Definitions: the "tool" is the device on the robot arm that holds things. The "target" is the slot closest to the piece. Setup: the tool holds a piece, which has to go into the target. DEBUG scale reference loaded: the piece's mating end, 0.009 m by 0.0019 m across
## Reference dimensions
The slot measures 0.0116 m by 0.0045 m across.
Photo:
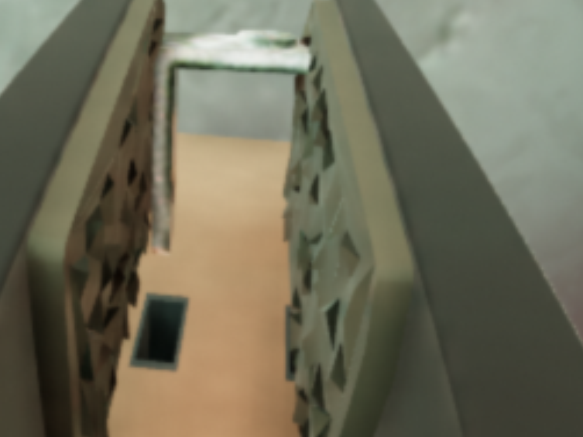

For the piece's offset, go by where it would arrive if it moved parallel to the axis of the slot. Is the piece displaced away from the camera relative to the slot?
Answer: No

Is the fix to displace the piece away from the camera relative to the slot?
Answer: Yes

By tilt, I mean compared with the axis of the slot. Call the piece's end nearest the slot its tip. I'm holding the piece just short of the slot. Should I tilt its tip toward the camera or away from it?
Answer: Away from the camera.
